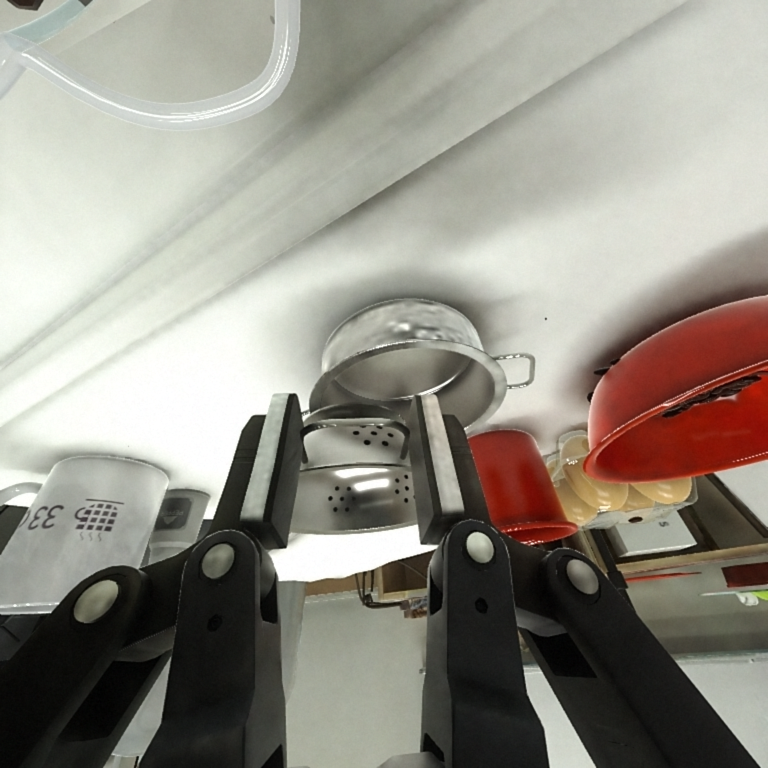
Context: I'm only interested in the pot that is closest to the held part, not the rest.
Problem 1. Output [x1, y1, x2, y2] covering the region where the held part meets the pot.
[110, 160, 540, 590]
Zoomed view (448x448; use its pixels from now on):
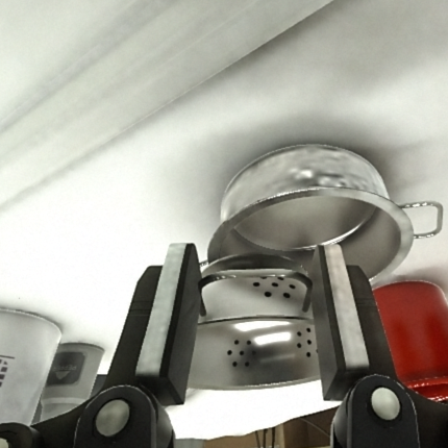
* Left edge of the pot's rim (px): (219, 267)
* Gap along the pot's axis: 4.0 mm
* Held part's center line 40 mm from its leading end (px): (255, 363)
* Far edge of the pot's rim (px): (308, 299)
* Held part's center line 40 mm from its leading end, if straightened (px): (255, 363)
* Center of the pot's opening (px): (310, 259)
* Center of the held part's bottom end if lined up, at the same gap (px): (311, 266)
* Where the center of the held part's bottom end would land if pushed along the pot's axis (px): (254, 276)
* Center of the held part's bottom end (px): (254, 283)

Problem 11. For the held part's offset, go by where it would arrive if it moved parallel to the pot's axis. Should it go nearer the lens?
Yes
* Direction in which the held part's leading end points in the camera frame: [-0.08, -0.79, 0.61]
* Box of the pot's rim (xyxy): [217, 196, 402, 299]

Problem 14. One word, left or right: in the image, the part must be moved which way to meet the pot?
right

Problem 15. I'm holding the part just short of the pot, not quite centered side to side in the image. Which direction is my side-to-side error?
Leftward.
